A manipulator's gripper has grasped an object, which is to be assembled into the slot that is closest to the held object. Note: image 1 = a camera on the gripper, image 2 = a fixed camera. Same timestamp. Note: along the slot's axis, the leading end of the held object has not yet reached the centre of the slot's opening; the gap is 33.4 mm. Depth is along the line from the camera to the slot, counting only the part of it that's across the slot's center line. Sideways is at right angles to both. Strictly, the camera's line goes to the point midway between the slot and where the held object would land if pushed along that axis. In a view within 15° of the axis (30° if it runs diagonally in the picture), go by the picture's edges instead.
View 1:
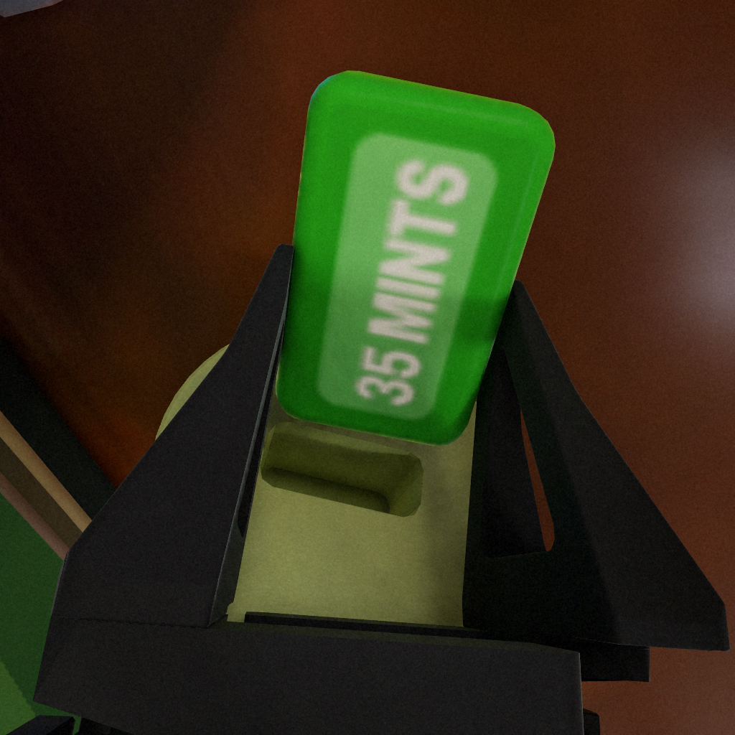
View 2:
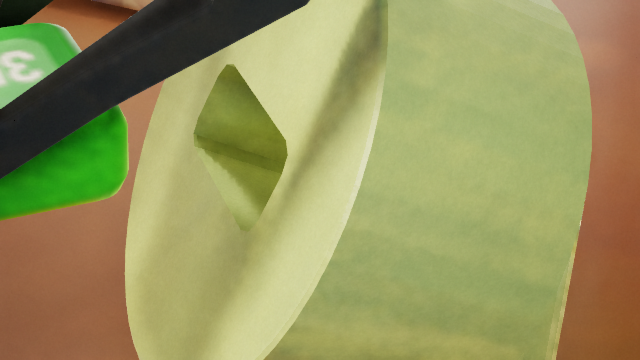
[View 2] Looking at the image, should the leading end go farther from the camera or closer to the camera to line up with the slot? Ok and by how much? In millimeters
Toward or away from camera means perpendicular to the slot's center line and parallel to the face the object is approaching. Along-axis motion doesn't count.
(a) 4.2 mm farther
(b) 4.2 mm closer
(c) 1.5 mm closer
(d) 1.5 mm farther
d

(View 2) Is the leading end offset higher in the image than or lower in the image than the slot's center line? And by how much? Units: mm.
Lower, 0.6 mm

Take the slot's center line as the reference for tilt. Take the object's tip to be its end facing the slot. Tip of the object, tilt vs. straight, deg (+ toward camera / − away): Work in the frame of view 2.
2°

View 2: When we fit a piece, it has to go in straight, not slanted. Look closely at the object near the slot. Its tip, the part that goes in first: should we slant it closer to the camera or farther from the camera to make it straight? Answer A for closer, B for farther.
B

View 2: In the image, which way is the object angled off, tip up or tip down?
Tip up

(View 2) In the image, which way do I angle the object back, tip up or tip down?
Tip down

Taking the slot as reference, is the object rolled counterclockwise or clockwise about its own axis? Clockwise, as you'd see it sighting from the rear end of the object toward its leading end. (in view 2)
Clockwise
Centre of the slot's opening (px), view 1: (344, 468)
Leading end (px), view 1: (368, 418)
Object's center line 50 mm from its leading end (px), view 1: (407, 235)
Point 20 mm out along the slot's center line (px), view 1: (361, 441)
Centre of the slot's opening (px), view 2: (237, 143)
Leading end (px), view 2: (100, 101)
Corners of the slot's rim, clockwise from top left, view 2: (227, 55), (293, 151), (247, 242), (189, 136)
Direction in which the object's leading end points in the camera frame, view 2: [0.90, -0.19, 0.39]
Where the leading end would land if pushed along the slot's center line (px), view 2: (238, 146)
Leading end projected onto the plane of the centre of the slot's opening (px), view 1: (339, 467)
